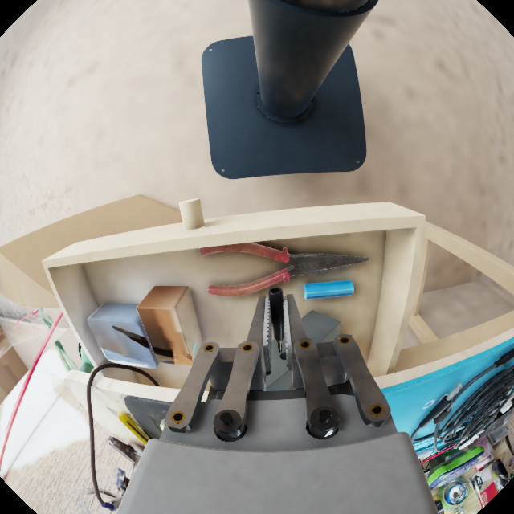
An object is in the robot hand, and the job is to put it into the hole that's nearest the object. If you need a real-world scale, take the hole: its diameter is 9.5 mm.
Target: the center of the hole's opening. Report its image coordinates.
(285, 355)

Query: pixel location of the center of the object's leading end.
(280, 352)

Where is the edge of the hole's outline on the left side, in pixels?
(279, 356)

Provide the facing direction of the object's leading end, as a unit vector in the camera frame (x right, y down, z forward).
[0.11, 0.92, 0.37]

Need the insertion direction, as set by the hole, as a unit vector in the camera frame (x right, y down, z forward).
[0.12, 0.93, 0.36]

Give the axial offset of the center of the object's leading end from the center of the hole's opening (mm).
2

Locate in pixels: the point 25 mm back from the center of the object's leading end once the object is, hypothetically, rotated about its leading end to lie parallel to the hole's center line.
(278, 330)

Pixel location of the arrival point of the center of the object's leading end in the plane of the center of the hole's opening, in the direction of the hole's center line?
(280, 353)

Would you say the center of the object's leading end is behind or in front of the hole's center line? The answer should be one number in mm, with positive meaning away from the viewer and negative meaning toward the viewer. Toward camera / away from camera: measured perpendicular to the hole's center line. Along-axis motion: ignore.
+3

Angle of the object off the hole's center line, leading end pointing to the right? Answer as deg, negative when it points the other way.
-0.3

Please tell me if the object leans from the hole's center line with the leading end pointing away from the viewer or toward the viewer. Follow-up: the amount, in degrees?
0.5 degrees away

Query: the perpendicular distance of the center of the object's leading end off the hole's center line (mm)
5
